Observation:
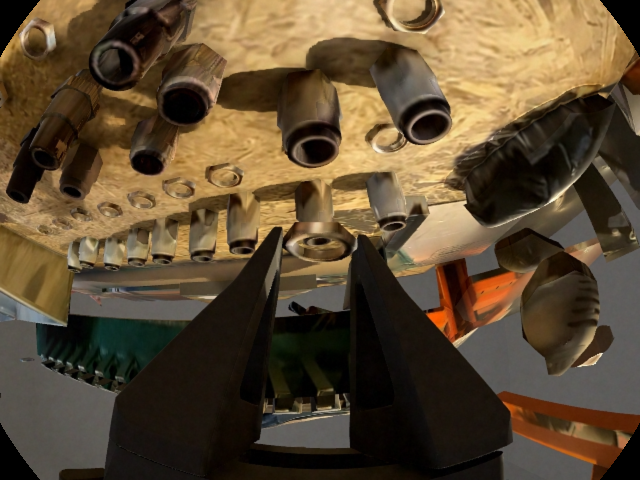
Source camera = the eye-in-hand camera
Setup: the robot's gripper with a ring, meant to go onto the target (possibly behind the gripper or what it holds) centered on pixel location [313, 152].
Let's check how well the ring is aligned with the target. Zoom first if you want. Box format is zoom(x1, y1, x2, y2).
zoom(180, 80, 400, 300)
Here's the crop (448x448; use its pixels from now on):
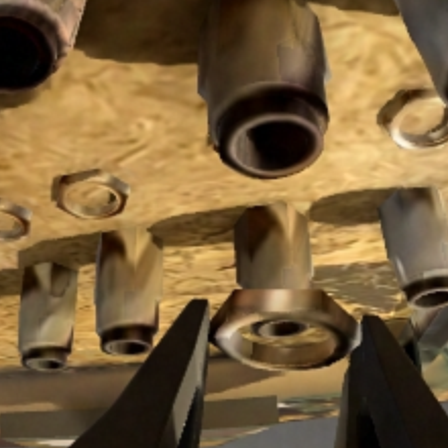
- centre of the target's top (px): (271, 148)
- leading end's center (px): (284, 325)
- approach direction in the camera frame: [-0.09, -0.93, 0.35]
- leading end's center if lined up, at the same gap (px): (288, 305)
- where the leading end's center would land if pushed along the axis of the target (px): (269, 175)
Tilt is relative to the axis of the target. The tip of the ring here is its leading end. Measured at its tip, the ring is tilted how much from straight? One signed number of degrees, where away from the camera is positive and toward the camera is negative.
+8°
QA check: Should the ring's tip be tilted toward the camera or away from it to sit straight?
The tip should be tilted 8° toward the camera.
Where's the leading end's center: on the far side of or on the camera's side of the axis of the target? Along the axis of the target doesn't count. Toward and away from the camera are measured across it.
far side
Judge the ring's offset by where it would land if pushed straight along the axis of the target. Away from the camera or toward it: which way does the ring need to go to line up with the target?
toward
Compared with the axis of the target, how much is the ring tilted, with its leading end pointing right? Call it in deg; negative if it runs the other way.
8
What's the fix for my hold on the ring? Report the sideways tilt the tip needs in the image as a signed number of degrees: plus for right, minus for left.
-8°
